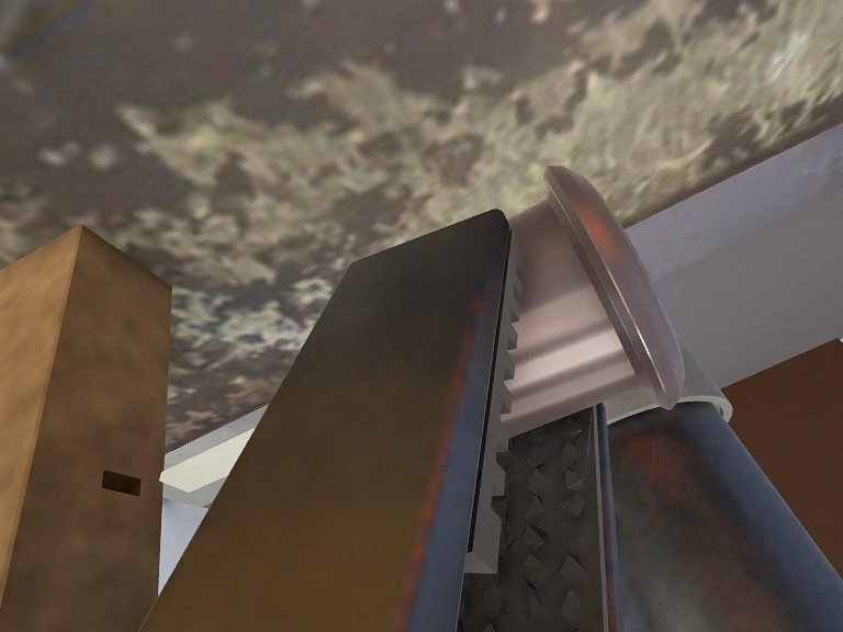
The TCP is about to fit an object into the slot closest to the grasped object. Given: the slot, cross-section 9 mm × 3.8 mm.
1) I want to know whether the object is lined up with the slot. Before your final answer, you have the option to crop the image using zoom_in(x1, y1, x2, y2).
zoom_in(70, 400, 290, 620)
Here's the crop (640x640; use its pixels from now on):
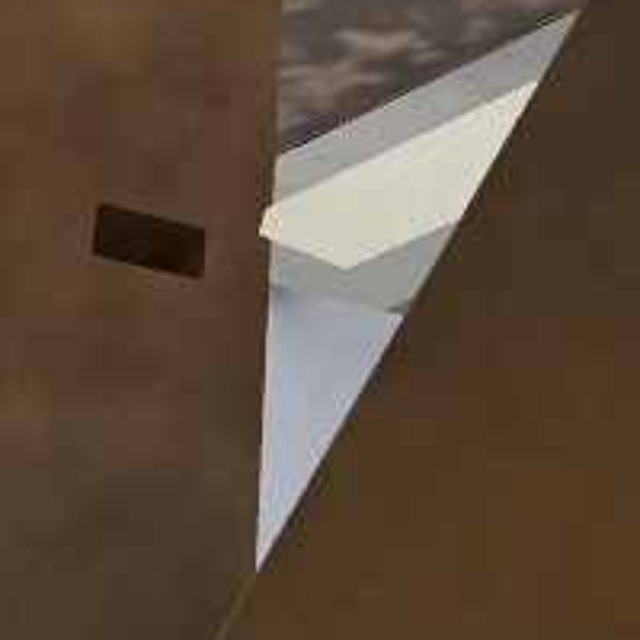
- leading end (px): (305, 239)
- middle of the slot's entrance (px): (151, 241)
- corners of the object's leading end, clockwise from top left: (264, 207), (352, 243), (346, 271), (256, 235)
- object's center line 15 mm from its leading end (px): (469, 164)
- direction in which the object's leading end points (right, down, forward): [-0.86, 0.43, 0.29]
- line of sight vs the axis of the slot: 46.4°
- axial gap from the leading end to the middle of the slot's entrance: 11.3 mm
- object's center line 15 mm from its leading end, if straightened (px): (490, 155)
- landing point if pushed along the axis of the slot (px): (171, 300)
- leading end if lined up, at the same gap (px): (284, 180)

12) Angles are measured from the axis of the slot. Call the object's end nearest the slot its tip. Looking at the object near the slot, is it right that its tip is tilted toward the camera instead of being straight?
No

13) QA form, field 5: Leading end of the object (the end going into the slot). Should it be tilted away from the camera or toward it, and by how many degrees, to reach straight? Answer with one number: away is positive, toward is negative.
-8.7°

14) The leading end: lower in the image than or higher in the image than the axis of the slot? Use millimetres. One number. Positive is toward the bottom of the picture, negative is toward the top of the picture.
4.3

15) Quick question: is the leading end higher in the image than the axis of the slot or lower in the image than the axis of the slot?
lower

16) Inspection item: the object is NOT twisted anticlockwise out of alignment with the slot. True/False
True

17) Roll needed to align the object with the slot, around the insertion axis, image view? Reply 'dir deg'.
ccw 10.4
